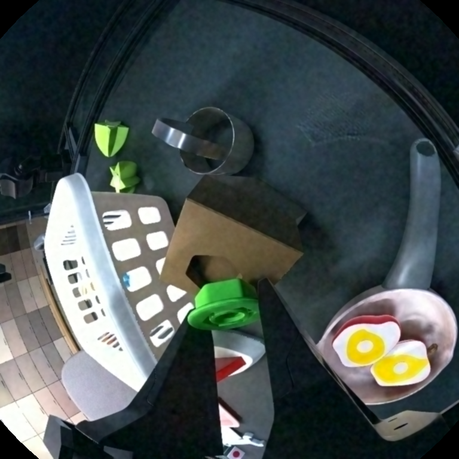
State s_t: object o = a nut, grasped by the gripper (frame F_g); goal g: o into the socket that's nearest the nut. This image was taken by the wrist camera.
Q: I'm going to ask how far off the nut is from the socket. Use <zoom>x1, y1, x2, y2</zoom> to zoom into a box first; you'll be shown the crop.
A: <zoom>160, 200, 310, 350</zoom>
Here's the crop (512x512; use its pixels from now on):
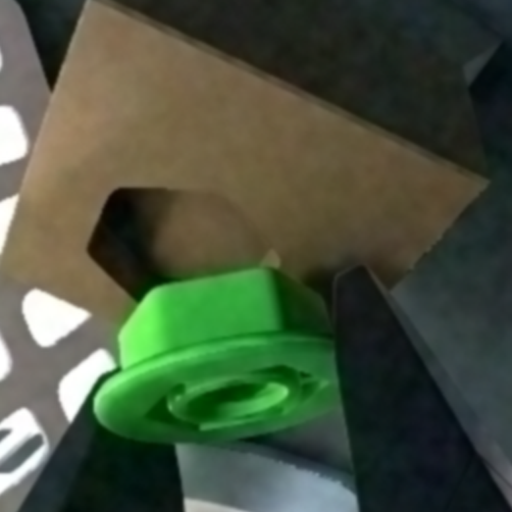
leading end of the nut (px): (220, 316)
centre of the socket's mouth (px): (180, 257)
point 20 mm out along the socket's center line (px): (148, 370)
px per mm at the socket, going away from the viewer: 4.7
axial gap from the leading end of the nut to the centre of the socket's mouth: 10 mm
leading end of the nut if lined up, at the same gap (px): (164, 311)
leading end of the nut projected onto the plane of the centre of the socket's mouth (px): (232, 260)
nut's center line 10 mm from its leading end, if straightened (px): (207, 378)
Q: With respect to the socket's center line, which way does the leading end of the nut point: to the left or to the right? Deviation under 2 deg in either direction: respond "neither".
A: left
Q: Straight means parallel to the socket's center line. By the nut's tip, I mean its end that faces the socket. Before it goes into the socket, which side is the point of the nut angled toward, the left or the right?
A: It's angled toward the left.
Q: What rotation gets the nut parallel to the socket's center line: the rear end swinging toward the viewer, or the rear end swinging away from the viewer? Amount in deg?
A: 11 deg toward
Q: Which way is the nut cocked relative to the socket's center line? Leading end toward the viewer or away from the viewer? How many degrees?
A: 11 deg toward
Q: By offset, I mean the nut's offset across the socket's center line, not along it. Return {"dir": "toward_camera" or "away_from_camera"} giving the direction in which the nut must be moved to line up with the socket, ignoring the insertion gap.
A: {"dir": "away_from_camera"}
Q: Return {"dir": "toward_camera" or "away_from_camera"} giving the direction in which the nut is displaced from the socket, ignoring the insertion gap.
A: {"dir": "toward_camera"}
